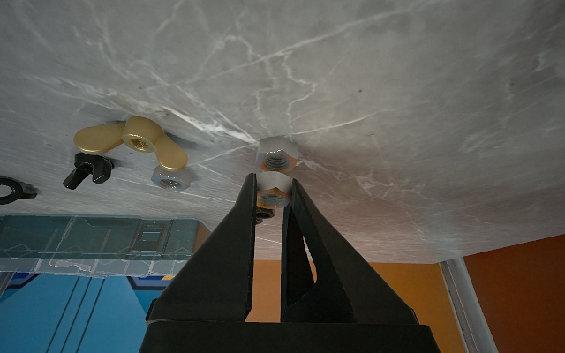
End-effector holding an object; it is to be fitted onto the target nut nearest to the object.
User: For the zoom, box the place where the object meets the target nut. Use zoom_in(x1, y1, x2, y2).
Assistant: zoom_in(220, 130, 320, 230)
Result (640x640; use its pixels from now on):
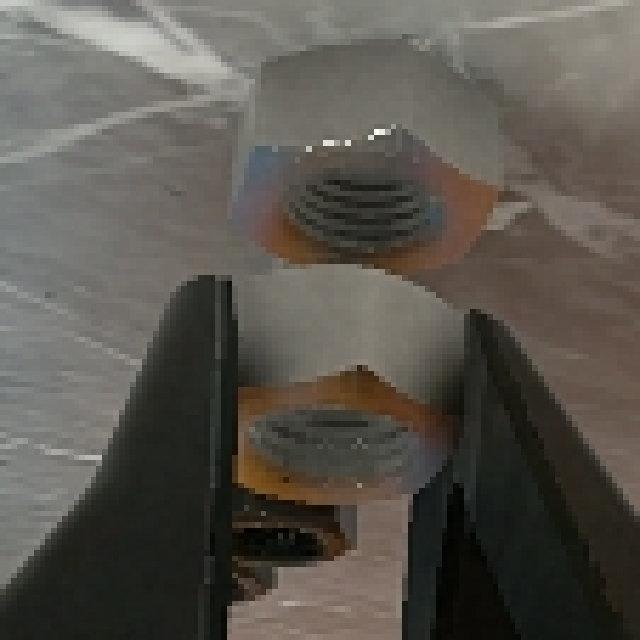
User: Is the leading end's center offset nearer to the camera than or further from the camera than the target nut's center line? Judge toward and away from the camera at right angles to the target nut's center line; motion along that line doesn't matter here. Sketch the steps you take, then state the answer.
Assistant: Leading end at (334, 333), target nut at (361, 218)
Gap along the axis ≈ 11.1 mm
Pushed straight on, it lands at (339, 231)
Its miss has a component of 13.1 px further from the camera
Scale that way ≈ 5.57 px/mm
Offset = 13.1 / 5.57 = 2.4 mm
So: further
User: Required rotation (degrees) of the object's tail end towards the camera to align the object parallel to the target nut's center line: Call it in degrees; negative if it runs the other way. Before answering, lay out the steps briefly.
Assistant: If it were straight, the object would be seen about 62° from end-on
It's seen about 59° from end-on
Its tail end leans 62 - 59 = 3° nearer to the camera, so its leading end points further from the camera
So: -3
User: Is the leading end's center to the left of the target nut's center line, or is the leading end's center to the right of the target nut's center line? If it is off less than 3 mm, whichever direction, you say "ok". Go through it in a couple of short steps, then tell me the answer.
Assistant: Leading end at (334, 333), target nut at (361, 218)
Gap along the axis ≈ 11.1 mm
Pushed straight on, it lands at (339, 231)
Its miss has a component of 21.8 px to the left
Scale that way ≈ 10.54 px/mm
Offset = 21.8 / 10.54 = 2.1 mm
So: ok
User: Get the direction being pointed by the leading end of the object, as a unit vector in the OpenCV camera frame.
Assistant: [0.02, -0.84, 0.55]
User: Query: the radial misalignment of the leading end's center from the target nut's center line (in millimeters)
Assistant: 3.1 mm
